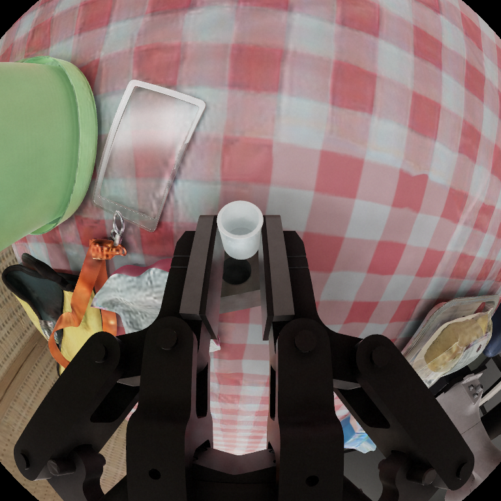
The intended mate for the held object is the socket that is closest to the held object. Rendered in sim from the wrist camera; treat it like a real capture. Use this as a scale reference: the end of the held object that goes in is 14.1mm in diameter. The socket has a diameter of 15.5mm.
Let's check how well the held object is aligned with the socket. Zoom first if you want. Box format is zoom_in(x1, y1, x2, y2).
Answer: zoom_in(170, 170, 320, 320)
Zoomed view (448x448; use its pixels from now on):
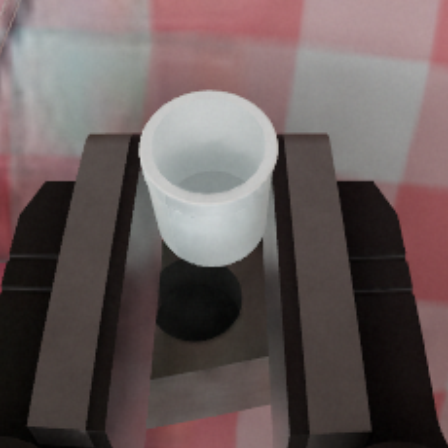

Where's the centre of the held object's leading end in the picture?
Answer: (212, 219)

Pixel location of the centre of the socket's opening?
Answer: (195, 298)

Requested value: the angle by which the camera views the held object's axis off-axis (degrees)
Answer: 27 degrees

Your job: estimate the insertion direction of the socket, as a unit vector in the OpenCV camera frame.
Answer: [0.00, 0.51, 0.86]

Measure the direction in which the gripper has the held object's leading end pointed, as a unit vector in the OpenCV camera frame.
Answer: [-0.01, 0.43, 0.90]

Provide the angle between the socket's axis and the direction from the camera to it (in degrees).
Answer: 26 degrees

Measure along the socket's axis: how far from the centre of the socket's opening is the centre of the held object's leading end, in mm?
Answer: 27.3 mm

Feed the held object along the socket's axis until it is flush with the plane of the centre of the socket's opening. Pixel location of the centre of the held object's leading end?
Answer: (218, 308)

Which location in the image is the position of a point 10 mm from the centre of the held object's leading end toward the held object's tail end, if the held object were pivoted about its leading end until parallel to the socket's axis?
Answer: (209, 173)

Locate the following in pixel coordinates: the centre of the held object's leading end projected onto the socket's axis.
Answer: (183, 206)

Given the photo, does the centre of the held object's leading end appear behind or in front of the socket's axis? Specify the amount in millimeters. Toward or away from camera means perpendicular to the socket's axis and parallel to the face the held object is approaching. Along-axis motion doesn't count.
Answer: In front, 2.4 mm

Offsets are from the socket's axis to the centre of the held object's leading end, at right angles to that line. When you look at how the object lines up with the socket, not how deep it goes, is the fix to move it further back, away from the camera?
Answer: Yes

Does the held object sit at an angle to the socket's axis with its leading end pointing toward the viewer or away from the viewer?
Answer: Away

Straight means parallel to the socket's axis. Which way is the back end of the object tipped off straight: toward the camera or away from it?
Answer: The back end is tipped toward the camera.

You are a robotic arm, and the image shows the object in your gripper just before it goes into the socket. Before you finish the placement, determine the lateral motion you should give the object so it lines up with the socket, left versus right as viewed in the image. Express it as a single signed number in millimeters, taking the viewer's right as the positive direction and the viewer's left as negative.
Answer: -3.6 mm
